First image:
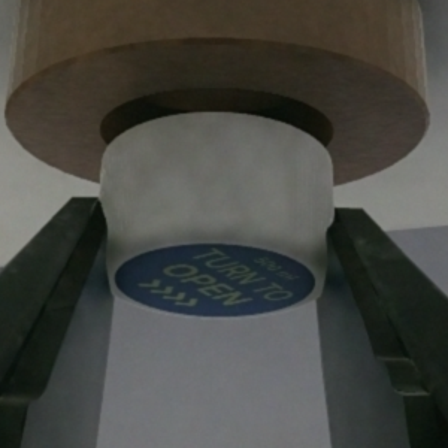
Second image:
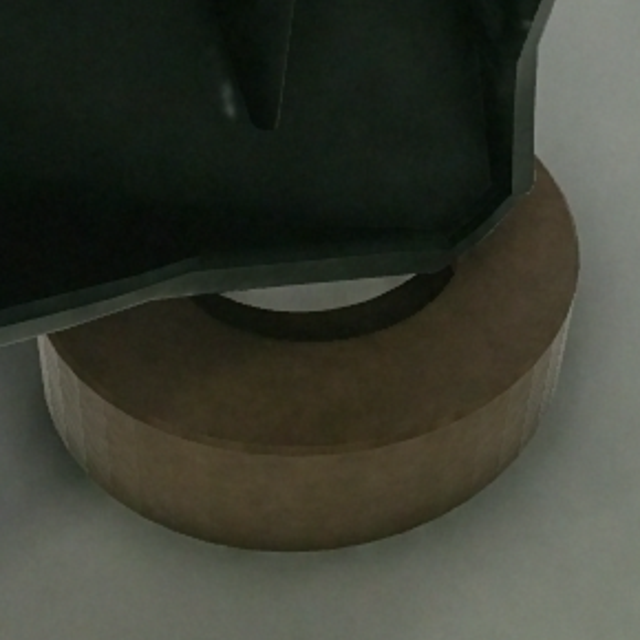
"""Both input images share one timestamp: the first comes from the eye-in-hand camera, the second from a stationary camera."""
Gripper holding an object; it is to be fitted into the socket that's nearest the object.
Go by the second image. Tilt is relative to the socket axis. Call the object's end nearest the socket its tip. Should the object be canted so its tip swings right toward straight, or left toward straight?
Left

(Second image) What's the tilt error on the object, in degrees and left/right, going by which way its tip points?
5.5° right

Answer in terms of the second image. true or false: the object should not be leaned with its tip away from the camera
true
